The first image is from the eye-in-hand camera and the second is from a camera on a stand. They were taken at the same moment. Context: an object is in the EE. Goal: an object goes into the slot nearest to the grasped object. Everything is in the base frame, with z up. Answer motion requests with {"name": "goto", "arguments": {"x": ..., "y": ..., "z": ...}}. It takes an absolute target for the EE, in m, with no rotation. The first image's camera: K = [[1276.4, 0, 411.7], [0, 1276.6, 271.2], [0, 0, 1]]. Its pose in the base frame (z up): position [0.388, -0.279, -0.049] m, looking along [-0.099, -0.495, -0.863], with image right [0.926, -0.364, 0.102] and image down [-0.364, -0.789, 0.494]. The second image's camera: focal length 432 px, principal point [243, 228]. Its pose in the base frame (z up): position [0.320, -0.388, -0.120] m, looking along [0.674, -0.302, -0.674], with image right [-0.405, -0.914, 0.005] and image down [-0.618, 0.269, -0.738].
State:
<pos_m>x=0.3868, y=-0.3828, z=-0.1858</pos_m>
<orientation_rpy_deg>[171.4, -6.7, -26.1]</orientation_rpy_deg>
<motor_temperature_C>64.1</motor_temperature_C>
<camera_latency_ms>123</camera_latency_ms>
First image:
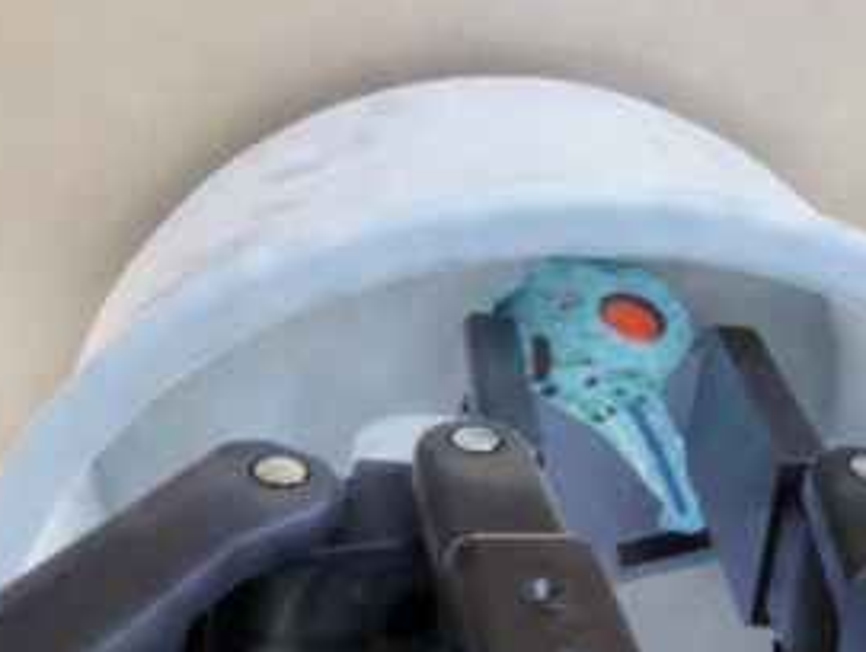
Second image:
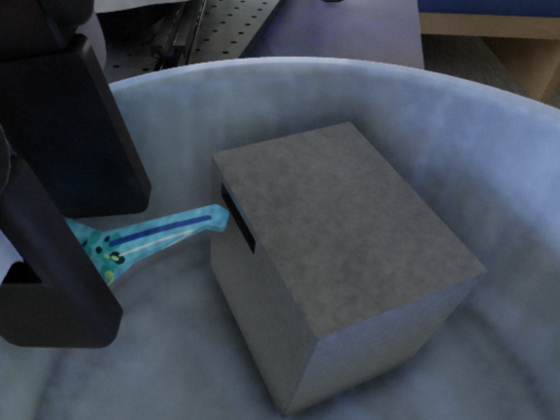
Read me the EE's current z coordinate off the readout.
-0.1858 m
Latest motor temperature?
64.1 C
